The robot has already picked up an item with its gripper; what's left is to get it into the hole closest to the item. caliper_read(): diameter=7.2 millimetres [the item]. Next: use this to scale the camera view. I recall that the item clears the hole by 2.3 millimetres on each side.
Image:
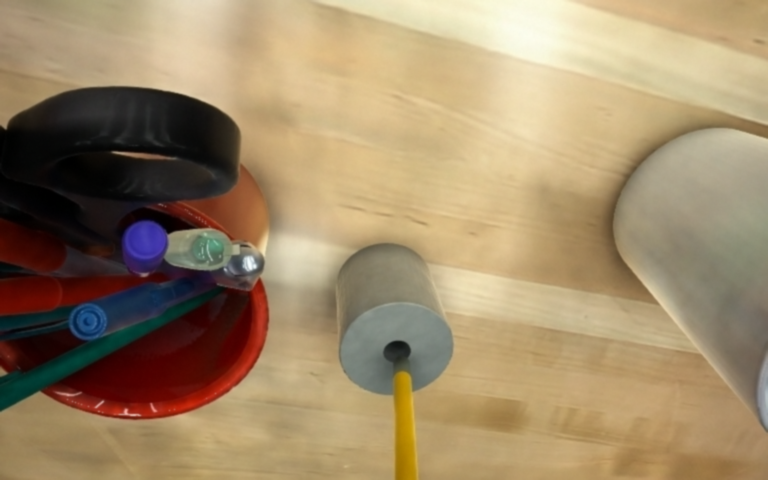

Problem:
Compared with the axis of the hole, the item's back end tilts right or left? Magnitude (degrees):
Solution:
Left, 4 degrees
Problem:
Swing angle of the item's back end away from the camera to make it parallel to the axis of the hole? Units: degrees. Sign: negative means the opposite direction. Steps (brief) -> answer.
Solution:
If it were straight, the item would be seen about 40° from end-on
It's seen about 28° from end-on
Its back end leans 40 - 28 = 12° toward the camera, so its leading end points away from the camera
Final answer: 12
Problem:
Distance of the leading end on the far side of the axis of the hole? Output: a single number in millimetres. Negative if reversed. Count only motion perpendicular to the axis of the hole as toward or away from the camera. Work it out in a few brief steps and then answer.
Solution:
Leading end at [401, 361], hole at [397, 351]
Gap along the axis ≈ 2.0 mm
Pushed straight in, it lands at [400, 358]
Its miss has a component of 7.4 px away from the camera
Scale that way ≈ 1.85 px/mm
Offset = 7.4 / 1.85 = 4.0 mm
Final answer: 4.0
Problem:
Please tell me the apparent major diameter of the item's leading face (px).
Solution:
14 px
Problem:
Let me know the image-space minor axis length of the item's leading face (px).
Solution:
13 px
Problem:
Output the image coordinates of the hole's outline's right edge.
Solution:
[410, 349]
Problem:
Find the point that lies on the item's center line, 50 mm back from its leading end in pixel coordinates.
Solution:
[404, 432]
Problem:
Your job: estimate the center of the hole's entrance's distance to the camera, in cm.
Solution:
24.1 cm
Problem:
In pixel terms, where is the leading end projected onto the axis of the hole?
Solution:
[397, 354]
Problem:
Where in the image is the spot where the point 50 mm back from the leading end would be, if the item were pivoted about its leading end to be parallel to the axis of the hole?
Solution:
[420, 454]
